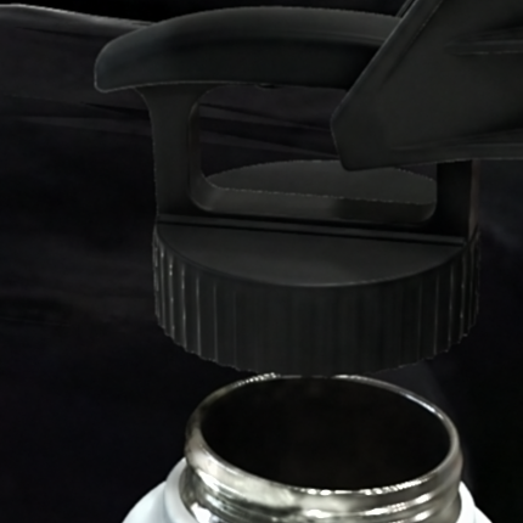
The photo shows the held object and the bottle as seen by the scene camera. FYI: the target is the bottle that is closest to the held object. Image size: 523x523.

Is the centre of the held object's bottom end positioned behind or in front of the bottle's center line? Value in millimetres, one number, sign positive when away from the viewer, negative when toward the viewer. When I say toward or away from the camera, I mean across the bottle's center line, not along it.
-1
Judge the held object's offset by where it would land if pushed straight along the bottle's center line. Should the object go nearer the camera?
No
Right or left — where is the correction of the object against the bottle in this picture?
Right
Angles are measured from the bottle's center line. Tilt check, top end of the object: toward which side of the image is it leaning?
Left
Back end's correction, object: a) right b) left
a
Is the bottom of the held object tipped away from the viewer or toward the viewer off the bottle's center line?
Toward
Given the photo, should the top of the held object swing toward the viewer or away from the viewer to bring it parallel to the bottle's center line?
Toward
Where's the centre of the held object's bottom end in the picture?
[317, 311]
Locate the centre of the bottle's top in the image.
[325, 429]
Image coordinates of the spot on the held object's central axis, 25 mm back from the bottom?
[316, 203]
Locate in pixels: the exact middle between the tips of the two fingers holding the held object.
[344, 127]
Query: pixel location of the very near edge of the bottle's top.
[320, 493]
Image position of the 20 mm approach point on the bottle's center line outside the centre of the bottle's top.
[332, 346]
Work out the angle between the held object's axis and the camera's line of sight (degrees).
66
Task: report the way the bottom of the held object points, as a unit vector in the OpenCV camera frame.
[-0.01, 0.91, 0.42]
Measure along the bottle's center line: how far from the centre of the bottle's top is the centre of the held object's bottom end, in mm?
29 mm
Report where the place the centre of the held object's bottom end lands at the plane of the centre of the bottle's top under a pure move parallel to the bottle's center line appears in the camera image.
[307, 430]
